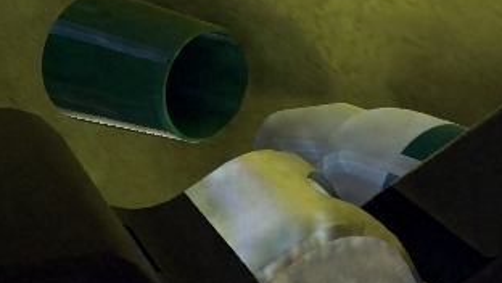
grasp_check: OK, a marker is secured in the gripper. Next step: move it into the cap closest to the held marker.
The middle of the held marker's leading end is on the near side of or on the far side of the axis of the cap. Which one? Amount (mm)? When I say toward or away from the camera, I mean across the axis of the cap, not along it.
0.4 mm to the near side
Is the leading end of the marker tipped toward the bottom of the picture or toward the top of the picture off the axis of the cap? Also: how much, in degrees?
3.5° up
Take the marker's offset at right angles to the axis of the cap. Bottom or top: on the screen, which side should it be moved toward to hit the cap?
top
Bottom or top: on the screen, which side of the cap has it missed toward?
bottom
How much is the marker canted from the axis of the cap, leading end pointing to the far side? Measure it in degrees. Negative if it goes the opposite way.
9.2
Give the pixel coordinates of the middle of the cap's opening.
(207,85)
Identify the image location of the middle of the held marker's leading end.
(279,141)
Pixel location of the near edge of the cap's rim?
(168,73)
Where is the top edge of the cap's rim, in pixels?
(222,32)
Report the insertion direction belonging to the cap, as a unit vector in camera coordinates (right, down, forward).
[-0.81, -0.15, 0.56]
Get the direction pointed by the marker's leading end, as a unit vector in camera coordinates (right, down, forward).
[-0.70, -0.17, 0.69]
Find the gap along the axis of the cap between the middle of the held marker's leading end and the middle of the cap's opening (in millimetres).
15.1
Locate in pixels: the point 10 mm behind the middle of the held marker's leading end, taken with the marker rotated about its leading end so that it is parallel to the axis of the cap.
(341,159)
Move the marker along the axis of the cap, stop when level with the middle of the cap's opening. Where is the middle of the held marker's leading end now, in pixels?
(195,117)
